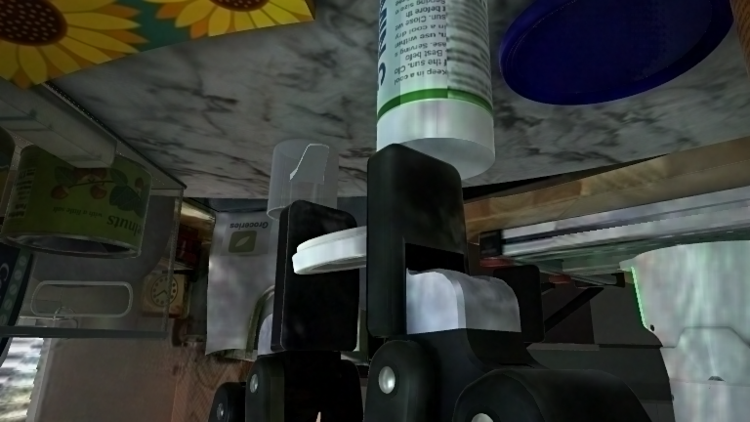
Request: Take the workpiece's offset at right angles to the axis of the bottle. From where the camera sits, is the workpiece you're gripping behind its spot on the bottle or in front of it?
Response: In front

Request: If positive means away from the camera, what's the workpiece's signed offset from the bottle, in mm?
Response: -1.0 mm

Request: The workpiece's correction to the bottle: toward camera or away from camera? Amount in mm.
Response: Away from camera, 1.0 mm.

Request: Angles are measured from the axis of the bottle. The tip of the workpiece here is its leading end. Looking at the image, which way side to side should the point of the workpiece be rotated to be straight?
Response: Right

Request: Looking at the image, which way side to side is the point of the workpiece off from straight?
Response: Left

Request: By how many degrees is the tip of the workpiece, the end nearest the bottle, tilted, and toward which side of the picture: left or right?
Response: 11° to the left

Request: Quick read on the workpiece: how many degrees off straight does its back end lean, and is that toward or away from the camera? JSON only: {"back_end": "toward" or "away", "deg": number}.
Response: {"back_end": "away", "deg": 5}

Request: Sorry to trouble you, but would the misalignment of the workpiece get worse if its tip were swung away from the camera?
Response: No

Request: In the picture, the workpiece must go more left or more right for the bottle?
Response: More right
